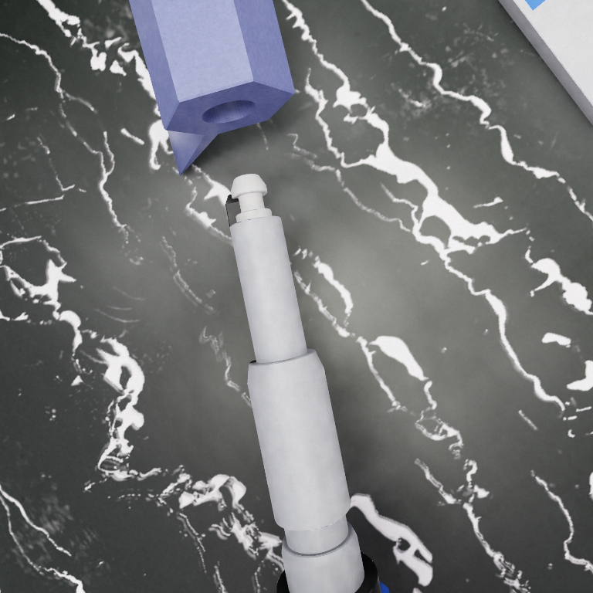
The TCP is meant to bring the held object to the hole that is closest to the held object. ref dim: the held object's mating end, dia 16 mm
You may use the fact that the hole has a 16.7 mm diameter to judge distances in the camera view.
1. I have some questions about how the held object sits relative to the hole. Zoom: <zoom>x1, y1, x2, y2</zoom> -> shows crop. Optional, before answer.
<zoom>50, 40, 370, 360</zoom>
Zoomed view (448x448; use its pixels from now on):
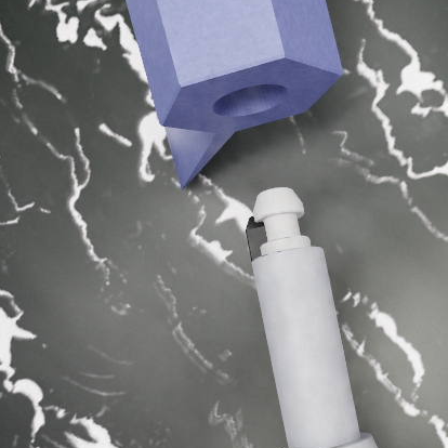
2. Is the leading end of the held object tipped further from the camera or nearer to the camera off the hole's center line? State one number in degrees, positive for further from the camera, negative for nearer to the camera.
4
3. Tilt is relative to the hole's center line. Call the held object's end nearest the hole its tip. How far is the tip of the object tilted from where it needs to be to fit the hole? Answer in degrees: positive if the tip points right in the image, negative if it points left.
+3°
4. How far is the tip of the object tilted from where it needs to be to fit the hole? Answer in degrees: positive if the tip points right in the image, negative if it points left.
+3°
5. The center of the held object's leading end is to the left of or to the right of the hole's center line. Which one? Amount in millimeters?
0.0 mm
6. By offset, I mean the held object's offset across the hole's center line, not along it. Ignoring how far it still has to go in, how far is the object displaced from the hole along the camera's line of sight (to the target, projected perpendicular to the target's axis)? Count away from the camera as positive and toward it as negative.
+1.9 mm
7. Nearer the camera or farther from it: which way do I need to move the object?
Nearer the camera.
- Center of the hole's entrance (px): [251, 101]
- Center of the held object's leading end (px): [274, 192]
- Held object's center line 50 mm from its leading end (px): [319, 416]
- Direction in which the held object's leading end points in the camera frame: [-0.19, -0.98, -0.02]
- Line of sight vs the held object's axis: 75 degrees
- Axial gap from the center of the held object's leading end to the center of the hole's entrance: 19.3 mm
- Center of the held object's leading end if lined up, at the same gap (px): [274, 190]
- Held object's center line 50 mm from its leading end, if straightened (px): [331, 411]
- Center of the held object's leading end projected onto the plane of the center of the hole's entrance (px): [251, 104]
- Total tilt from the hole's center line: 5 degrees
